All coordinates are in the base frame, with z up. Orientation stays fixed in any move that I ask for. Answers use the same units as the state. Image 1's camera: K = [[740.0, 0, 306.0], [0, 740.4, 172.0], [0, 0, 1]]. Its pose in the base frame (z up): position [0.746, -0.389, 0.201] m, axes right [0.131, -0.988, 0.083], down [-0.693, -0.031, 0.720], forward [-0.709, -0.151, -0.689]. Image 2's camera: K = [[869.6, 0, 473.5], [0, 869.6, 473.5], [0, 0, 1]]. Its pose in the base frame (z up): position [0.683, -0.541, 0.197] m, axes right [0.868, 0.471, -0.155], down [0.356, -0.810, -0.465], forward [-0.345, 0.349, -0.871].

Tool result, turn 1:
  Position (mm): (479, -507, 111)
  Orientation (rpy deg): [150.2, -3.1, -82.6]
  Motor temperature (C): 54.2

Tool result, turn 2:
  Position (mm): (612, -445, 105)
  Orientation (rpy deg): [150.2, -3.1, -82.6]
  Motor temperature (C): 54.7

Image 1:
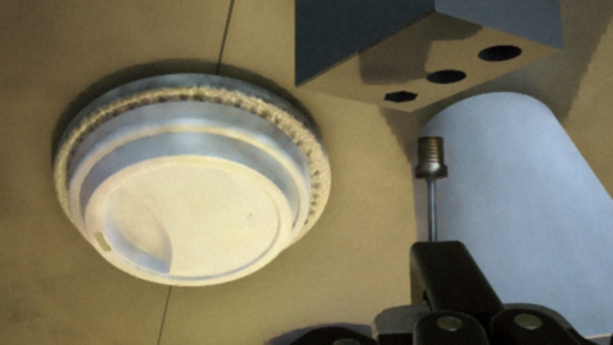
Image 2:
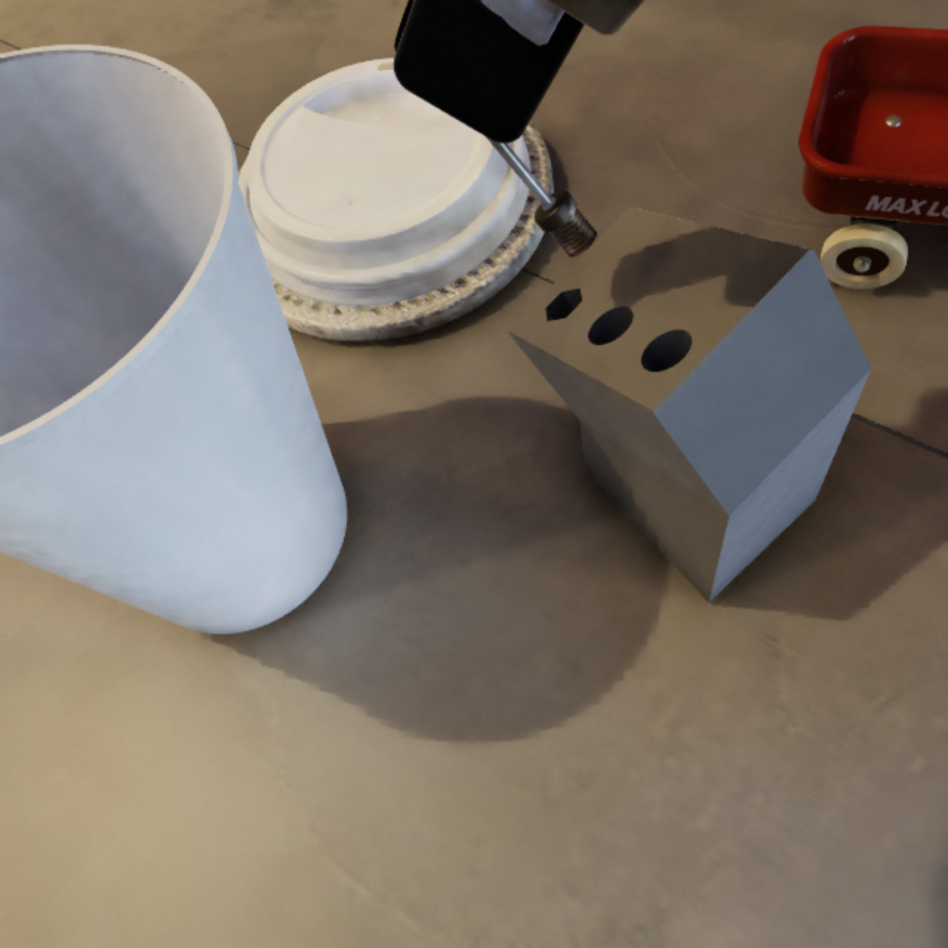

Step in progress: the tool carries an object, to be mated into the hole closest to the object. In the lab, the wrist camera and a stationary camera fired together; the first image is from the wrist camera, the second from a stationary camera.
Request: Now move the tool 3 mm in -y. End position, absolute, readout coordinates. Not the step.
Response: (612, -448, 105)
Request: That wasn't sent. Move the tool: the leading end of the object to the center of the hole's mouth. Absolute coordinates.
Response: (619, -450, 91)
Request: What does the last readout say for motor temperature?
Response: 54.7 C
